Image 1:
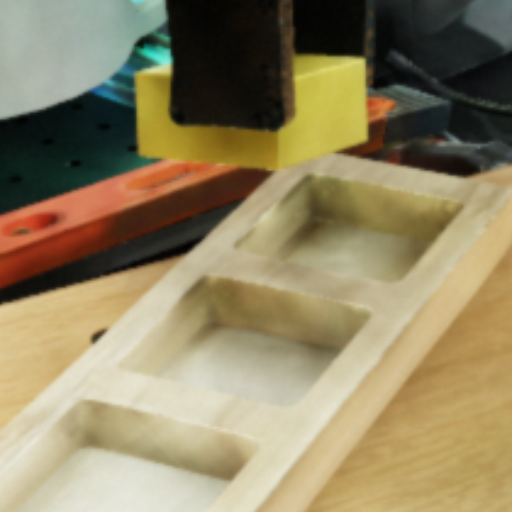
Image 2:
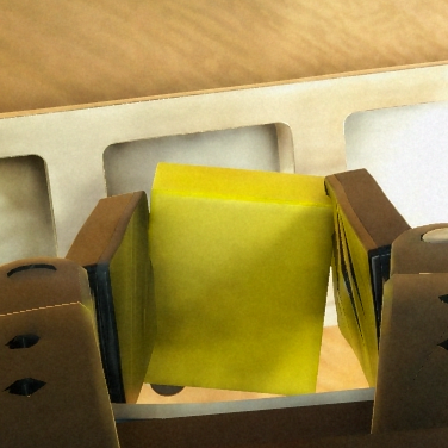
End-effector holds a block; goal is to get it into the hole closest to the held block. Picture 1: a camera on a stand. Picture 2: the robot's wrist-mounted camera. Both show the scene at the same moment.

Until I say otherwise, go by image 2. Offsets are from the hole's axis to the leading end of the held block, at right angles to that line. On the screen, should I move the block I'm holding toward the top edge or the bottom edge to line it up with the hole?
bottom

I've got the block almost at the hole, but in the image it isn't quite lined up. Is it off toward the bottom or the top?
top

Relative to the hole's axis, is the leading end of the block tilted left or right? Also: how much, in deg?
right, 11 deg

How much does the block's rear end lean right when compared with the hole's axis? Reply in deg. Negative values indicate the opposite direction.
-11

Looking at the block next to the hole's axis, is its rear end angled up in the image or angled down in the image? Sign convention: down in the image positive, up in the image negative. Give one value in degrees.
8

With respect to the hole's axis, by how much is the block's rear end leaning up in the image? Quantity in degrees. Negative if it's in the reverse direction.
-8

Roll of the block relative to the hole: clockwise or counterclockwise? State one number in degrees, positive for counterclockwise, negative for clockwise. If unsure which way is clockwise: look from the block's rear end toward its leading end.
-11

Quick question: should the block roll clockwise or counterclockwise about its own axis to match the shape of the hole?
counterclockwise

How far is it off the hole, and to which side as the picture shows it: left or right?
2.2 mm to the left

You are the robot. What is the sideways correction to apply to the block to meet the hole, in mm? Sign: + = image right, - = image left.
+2.2 mm

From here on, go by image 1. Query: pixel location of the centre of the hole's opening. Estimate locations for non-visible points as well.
(246, 337)

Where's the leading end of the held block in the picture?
(253, 149)

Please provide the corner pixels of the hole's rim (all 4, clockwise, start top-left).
(110, 367), (205, 274), (377, 309), (294, 408)

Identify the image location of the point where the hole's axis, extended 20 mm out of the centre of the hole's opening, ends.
(242, 246)

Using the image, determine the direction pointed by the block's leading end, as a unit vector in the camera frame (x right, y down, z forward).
[0.04, 0.97, 0.24]

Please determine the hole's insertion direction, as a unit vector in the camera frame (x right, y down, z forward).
[0.02, 0.89, 0.46]

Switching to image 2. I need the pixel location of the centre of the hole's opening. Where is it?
(206, 223)

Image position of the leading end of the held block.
(234, 260)

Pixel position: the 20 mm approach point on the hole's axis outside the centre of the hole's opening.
(225, 245)

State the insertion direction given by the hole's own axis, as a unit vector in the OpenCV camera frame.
[-0.20, -0.14, 0.97]

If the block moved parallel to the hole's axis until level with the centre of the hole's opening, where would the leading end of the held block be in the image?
(196, 214)

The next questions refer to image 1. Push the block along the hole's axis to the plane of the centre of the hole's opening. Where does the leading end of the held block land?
(261, 335)

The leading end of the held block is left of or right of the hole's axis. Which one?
right

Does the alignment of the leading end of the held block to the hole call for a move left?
yes
